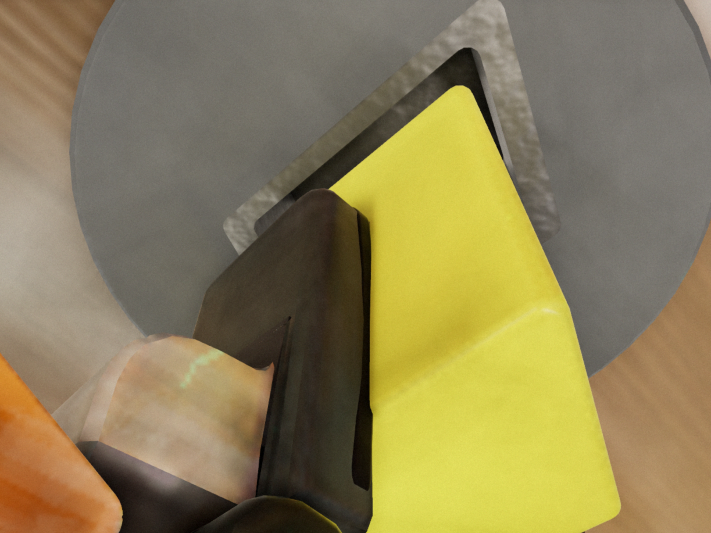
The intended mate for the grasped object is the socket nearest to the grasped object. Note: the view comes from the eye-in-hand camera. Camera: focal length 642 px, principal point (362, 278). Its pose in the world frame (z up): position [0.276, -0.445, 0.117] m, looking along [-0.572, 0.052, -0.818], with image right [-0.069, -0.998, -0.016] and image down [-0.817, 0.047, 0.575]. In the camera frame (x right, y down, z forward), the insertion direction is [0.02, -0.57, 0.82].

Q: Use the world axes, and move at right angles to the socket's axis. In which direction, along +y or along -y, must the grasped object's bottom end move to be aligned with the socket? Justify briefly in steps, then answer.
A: Move right ≈ 1.9 mm, along [-0.02, -1.00, 0.00]
Move farther from the camera ≈ -0.4 mm, along [-1.00, 0.02, 0.00]
y: 1.9 × -1.0 + -0.4 × 0.02 = -1.9 mm
Answer: -y

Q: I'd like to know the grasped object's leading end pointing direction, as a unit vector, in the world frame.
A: [0.04, 0.05, -1.00]

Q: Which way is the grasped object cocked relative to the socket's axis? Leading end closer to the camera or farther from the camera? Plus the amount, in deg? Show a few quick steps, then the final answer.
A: If it were straight, the grasped object would be seen about 34° from end-on
It's seen about 36° from end-on
Its tail end leans 36 - 34 = 2° farther from the camera, so its leading end points closer to the camera
Answer: closer, 2°

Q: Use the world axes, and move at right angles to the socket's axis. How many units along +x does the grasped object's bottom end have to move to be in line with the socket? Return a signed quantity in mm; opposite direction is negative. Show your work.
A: Move right ≈ 1.9 mm, along [-0.02, -1.00, 0.00]
Move farther from the camera ≈ -0.4 mm, along [-1.00, 0.02, 0.00]
x: 1.9 × -0.02 + -0.4 × -1.0 = 0.4 mm
Answer: +0.4

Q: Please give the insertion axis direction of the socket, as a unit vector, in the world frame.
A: [0.00, 0.00, -1.00]

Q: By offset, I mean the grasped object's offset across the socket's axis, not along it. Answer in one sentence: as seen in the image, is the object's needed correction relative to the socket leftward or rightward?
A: Its needed correction is rightward.
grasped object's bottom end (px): (379, 262)
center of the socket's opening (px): (391, 229)
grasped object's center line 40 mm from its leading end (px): (404, 523)
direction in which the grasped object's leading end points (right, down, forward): [-0.03, -0.61, 0.79]
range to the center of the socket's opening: 9.6 cm
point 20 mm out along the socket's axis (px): (395, 311)
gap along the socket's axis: 8.3 mm
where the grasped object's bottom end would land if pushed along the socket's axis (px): (379, 232)
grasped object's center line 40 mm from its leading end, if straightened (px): (382, 513)
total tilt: 4°
